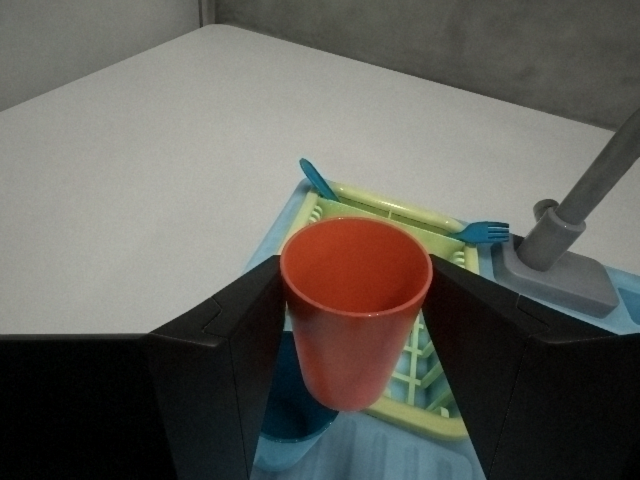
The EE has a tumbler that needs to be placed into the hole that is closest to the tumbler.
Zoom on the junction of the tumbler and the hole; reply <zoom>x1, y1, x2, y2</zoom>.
<zoom>210, 120, 550, 460</zoom>
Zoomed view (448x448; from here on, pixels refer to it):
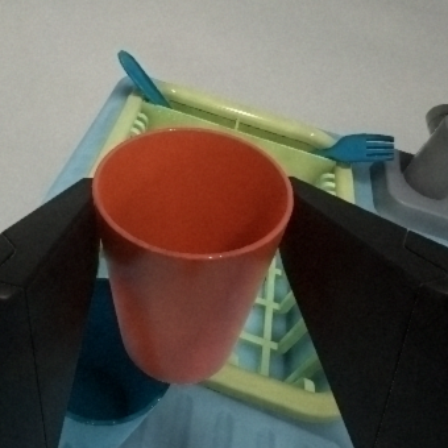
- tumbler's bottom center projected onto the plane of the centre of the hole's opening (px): (173, 339)
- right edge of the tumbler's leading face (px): (234, 346)
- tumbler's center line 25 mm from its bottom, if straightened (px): (201, 281)
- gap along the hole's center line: 5.4 mm

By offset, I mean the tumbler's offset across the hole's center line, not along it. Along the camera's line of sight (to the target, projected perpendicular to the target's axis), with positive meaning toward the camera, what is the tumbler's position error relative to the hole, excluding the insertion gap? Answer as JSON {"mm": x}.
{"mm": -8.7}
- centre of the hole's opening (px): (104, 343)

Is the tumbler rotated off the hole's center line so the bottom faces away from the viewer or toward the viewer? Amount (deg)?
3° toward

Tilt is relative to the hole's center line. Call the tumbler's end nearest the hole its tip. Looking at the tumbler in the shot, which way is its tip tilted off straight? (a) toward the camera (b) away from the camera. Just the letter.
a

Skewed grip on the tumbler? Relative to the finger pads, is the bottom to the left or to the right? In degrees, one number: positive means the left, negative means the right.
1
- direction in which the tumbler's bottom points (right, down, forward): [-0.01, 0.79, 0.61]
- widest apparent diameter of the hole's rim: 142 px
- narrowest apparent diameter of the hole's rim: 136 px
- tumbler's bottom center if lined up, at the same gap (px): (106, 333)
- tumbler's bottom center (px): (177, 330)

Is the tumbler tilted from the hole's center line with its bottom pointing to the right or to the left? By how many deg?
11° right

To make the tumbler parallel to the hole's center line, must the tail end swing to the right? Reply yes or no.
yes
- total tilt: 11°
